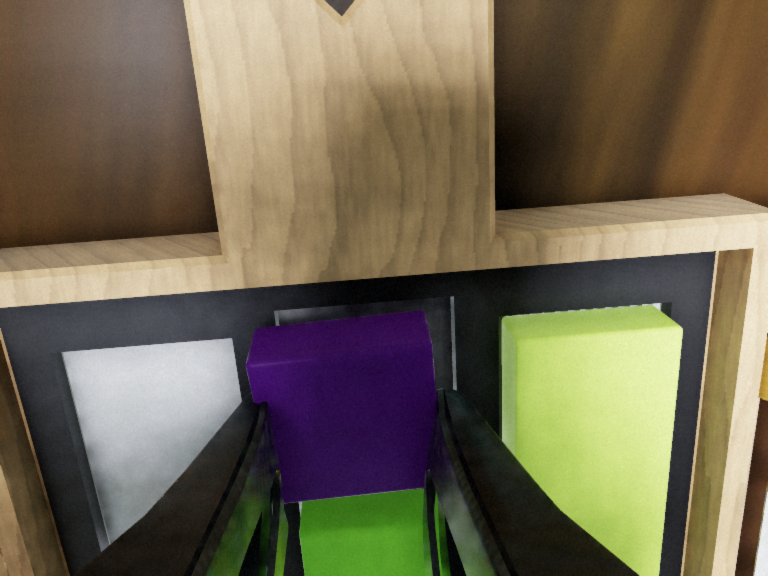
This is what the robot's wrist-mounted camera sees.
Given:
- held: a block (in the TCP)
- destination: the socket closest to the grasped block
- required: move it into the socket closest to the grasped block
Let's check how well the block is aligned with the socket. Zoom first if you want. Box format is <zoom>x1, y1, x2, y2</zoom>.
<zoom>120, 106, 590, 576</zoom>
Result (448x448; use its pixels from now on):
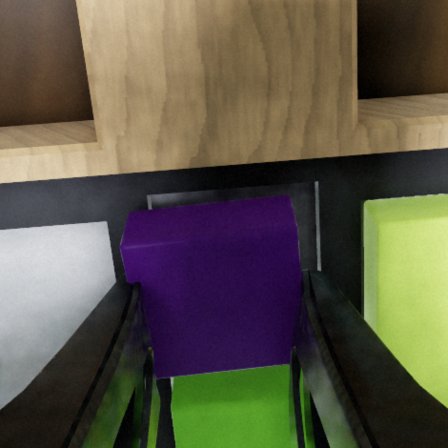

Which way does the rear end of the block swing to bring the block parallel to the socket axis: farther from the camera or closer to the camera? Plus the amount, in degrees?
closer, 7°

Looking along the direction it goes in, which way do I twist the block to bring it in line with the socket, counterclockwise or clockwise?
Twist it 2° clockwise.

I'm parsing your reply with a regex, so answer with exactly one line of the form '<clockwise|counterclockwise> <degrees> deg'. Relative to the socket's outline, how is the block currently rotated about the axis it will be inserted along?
counterclockwise 2 deg

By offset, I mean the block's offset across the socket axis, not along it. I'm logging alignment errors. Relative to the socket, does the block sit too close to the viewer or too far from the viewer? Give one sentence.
It sits too close to the viewer.

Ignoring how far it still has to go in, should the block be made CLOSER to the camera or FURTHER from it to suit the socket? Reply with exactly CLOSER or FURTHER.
FURTHER

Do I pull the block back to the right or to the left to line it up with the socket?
right

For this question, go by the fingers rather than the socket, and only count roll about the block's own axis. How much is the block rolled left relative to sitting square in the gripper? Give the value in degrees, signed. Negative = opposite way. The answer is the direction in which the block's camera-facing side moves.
6

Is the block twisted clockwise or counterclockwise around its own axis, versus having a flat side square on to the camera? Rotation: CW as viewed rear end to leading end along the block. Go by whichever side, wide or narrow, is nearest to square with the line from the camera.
counterclockwise
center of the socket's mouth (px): (238, 265)
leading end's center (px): (218, 268)
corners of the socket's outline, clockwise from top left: (145, 194), (318, 180), (323, 328), (165, 343)
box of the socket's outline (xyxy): [145, 180, 323, 343]
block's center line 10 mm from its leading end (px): (218, 304)
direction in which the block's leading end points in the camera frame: [-0.05, -0.43, 0.90]
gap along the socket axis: 2.2 mm
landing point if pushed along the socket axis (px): (218, 263)
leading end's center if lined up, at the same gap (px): (239, 270)
